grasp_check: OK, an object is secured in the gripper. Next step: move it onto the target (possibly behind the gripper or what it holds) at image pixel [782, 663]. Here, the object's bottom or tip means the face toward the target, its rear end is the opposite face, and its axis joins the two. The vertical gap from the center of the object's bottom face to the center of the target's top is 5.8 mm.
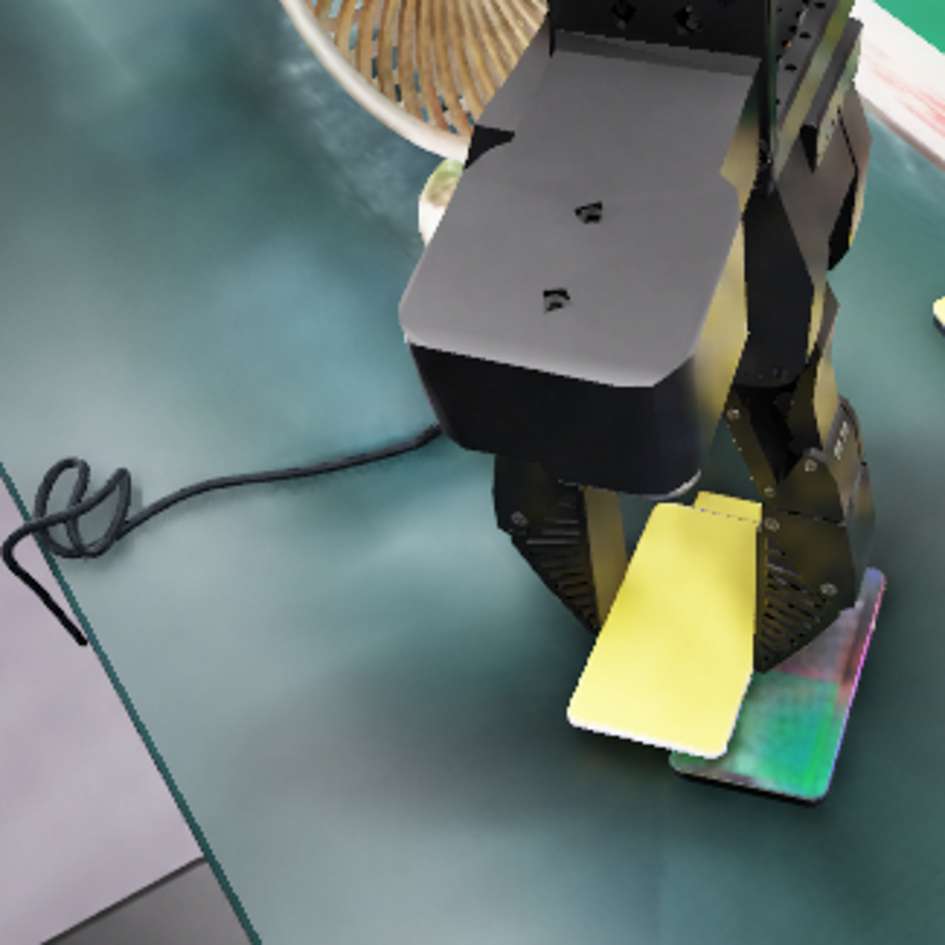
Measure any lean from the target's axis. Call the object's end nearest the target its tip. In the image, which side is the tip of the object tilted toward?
Left
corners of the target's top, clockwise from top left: [745, 540], [889, 568], [824, 803], [664, 767]
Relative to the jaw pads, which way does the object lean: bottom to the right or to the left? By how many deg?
Unclear from this view: probably between 54.0° left and 25.0° right. I'd look again from closer, or from another side.
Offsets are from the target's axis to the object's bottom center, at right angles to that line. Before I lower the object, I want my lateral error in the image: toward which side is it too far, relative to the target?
The left.
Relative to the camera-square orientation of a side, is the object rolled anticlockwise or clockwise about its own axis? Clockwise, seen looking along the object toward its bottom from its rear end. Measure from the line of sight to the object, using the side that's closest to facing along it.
clockwise
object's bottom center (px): [687, 623]
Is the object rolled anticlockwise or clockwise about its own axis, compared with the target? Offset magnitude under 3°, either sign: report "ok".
ok
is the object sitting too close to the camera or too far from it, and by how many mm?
too far from the camera, 13.1 mm
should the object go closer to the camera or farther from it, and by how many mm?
closer to the camera, 13.1 mm
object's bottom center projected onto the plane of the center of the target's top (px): [688, 635]
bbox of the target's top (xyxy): [664, 540, 889, 803]
